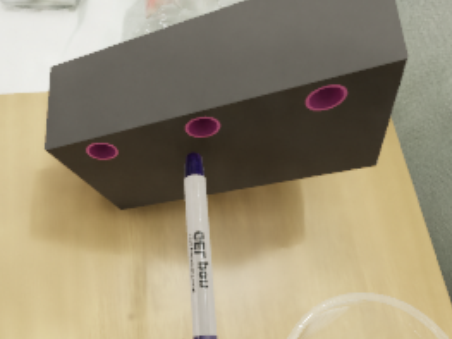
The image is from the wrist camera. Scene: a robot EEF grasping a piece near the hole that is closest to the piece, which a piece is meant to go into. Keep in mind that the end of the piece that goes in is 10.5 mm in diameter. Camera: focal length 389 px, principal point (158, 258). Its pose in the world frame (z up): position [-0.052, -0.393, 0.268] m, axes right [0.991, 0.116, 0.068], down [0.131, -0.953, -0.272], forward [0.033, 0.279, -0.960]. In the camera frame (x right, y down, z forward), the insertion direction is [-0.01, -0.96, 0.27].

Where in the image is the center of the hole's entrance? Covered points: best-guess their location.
(202, 127)

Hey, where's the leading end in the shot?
(193, 154)

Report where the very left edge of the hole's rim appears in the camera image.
(187, 128)

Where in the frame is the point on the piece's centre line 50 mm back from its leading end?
(198, 248)

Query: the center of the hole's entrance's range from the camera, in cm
20.1 cm

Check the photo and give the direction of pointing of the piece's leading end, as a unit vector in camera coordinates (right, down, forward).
[-0.02, -0.95, 0.30]

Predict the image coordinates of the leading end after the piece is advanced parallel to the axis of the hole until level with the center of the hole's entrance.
(192, 138)

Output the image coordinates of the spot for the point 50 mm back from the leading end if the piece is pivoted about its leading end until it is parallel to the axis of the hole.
(197, 249)

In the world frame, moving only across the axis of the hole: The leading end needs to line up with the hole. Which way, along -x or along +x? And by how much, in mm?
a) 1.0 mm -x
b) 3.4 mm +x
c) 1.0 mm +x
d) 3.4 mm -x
b

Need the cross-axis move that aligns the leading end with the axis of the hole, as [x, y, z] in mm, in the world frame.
[3.4, 0.5, 10.0]

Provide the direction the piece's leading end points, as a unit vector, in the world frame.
[-0.14, 0.99, -0.03]

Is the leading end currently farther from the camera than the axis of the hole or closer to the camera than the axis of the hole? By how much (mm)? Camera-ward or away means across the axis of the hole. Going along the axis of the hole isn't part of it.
farther, 9.1 mm

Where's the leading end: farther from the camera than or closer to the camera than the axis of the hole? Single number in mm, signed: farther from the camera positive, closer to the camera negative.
+9.1

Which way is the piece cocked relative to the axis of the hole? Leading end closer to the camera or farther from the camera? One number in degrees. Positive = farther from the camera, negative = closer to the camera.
+2

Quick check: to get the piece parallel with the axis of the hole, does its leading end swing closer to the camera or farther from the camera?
closer
